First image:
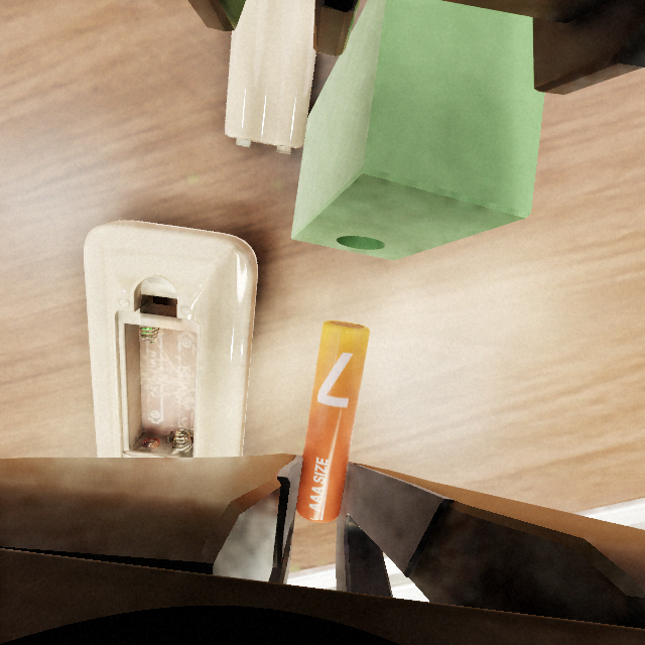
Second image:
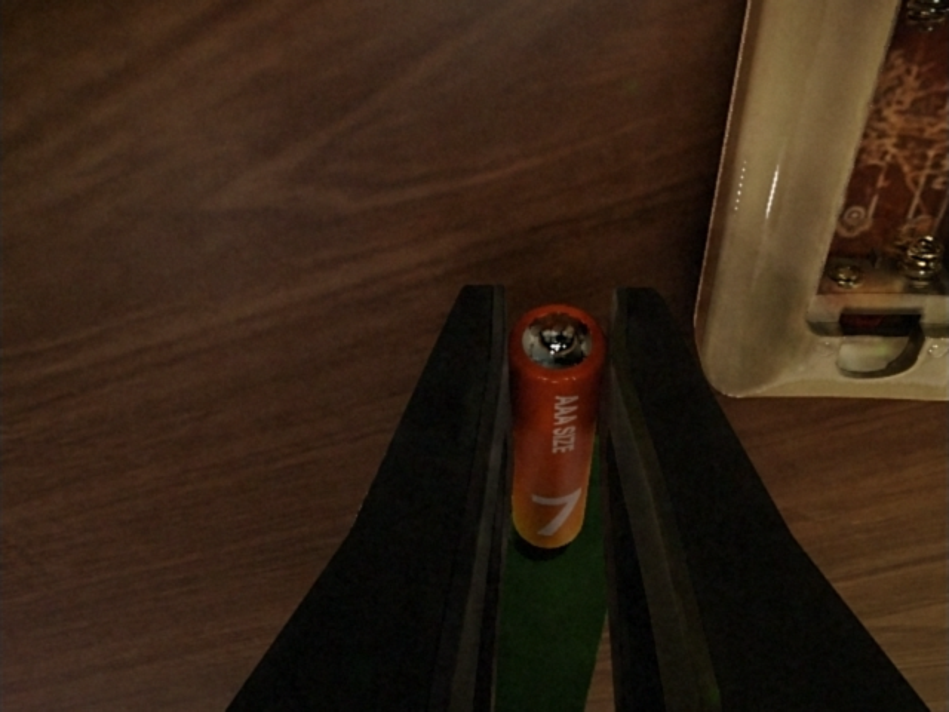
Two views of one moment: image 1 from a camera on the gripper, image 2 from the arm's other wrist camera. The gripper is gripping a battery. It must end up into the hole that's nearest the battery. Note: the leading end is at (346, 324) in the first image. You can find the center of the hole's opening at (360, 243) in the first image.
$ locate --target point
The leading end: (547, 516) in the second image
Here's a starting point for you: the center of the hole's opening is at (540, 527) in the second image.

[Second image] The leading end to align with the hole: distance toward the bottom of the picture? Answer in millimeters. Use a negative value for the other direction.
-2.9
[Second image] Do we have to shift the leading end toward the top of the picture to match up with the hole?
Yes
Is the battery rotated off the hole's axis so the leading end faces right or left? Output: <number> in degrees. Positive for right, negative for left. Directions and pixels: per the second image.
-1
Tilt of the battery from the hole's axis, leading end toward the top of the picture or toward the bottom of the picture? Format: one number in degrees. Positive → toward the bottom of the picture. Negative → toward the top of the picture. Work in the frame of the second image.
10
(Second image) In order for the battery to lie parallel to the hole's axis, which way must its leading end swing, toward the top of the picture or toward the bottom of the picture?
Up
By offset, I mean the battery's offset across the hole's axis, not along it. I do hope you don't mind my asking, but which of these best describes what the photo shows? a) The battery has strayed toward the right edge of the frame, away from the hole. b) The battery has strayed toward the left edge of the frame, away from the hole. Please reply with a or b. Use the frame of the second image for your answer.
a
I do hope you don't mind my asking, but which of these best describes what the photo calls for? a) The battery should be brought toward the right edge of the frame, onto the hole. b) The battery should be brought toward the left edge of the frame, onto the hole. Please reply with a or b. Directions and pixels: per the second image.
b
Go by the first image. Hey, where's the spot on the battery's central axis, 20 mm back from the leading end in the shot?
(332, 414)
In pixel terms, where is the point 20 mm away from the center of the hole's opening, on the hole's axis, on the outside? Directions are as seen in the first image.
(348, 332)
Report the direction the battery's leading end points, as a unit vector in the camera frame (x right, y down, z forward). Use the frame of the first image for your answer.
[0.15, -0.98, -0.14]
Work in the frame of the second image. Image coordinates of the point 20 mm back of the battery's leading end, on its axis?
(551, 448)
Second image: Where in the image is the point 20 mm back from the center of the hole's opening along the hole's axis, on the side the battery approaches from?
(541, 494)
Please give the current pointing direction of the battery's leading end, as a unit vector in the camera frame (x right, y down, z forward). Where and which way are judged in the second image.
[0.05, 0.58, 0.81]
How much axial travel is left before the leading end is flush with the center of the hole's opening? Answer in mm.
18.4 mm
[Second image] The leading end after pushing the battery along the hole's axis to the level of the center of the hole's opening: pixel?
(546, 545)
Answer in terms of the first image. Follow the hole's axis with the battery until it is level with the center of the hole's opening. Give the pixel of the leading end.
(358, 239)
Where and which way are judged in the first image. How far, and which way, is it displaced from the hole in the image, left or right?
0.7 mm left
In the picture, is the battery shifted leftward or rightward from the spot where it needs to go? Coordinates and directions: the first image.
It's shifted leftward.
